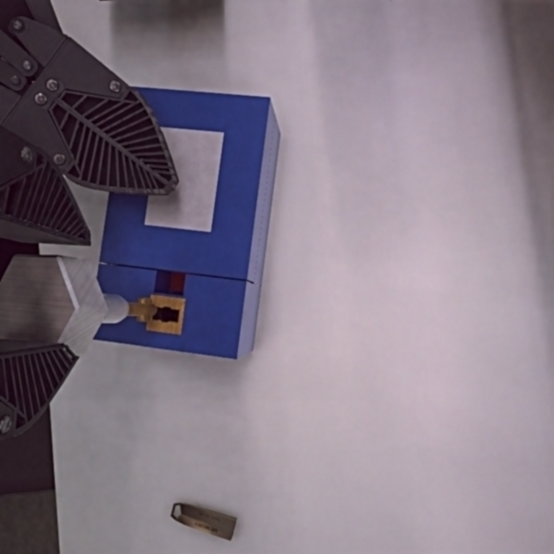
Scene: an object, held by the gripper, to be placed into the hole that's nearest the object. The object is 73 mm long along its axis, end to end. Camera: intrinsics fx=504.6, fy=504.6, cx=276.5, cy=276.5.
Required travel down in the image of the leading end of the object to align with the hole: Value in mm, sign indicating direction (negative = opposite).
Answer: 2.3
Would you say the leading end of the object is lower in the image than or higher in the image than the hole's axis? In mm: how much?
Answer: 2.3 mm higher
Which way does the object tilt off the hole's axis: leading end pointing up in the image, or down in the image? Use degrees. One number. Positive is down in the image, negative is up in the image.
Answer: 1
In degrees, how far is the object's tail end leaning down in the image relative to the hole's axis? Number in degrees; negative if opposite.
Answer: -1
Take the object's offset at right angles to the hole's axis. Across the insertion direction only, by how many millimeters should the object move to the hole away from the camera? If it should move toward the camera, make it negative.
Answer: -2.9 mm
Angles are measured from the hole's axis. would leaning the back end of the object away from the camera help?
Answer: no
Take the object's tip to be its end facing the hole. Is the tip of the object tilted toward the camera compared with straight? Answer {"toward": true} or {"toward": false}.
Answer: {"toward": true}
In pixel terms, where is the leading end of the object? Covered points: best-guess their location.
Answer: (154, 309)
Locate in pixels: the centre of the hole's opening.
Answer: (165, 314)
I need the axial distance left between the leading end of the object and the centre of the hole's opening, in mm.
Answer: 7.1
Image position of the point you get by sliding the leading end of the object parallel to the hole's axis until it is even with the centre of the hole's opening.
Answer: (159, 309)
